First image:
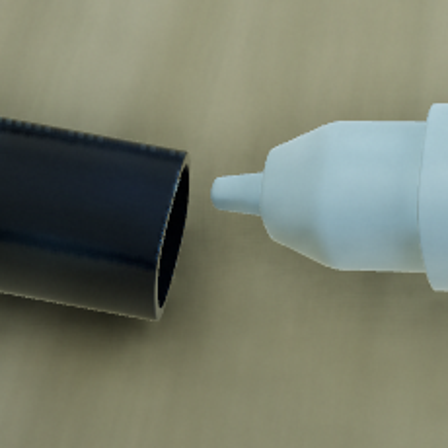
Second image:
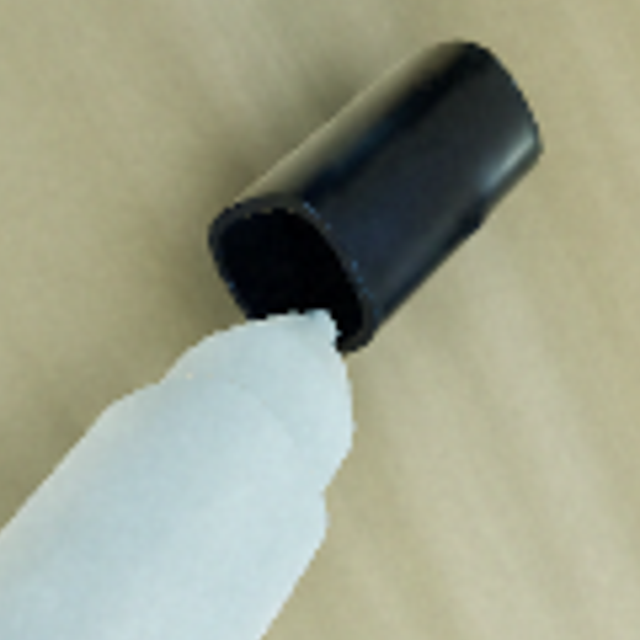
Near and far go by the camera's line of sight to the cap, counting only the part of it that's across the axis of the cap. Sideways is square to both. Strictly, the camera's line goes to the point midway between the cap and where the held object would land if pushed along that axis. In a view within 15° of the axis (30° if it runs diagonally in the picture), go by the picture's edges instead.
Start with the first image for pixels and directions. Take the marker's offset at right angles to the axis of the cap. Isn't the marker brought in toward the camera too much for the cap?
Yes
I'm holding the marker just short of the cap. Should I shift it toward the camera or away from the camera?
I should shift it away from the camera.
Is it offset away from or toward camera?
Toward
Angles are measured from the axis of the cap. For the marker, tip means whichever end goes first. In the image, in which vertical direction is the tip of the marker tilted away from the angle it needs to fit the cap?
Down
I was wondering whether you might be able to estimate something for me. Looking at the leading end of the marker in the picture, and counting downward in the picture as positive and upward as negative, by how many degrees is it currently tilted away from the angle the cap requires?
+8.8°
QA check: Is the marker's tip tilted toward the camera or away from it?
The tip is tilted 13.1° away from the camera.
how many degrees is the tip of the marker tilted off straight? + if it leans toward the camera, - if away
-13.1°
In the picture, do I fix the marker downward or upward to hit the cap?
Fix it downward in the picture.
